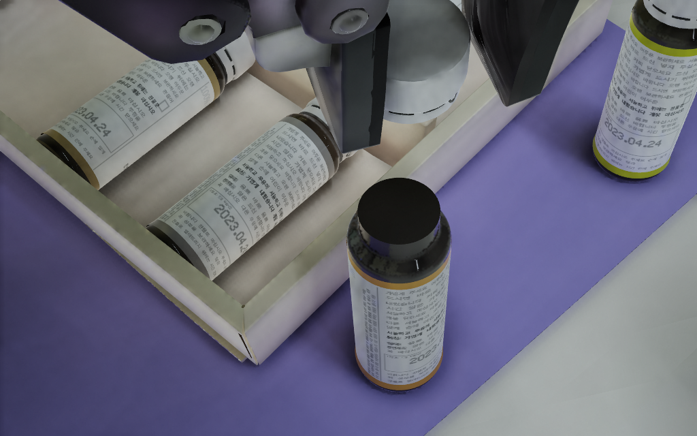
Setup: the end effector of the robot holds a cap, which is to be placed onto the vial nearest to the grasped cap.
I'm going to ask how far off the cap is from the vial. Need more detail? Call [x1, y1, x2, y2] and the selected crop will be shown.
[200, 0, 610, 410]
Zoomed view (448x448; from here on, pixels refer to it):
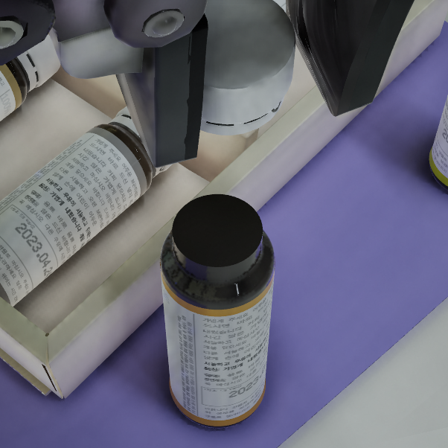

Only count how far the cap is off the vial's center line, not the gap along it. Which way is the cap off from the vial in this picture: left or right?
right

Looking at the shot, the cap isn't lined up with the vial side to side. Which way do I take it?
Left

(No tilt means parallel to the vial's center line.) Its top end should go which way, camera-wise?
Away from the camera.

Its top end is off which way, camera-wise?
Toward the camera.

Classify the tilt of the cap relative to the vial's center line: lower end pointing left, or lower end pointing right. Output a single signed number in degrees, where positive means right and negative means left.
-1.8

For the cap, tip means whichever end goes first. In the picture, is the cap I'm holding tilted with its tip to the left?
Yes

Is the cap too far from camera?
Yes

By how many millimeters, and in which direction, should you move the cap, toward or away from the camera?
4.9 mm toward the camera

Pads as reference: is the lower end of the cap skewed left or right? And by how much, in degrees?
right, 0.6°

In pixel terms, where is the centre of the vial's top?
[217, 229]

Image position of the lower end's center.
[226, 85]

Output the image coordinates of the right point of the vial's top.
[263, 229]

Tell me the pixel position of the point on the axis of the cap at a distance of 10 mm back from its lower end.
[228, 49]

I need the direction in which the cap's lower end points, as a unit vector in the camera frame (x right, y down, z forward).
[0.02, 0.46, 0.89]

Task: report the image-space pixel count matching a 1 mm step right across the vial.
5.0

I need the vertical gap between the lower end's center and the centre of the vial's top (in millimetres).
35.7 mm

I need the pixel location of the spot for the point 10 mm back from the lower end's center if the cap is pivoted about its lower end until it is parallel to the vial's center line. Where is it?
[226, 42]

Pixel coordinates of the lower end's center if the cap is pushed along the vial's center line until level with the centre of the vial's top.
[224, 210]
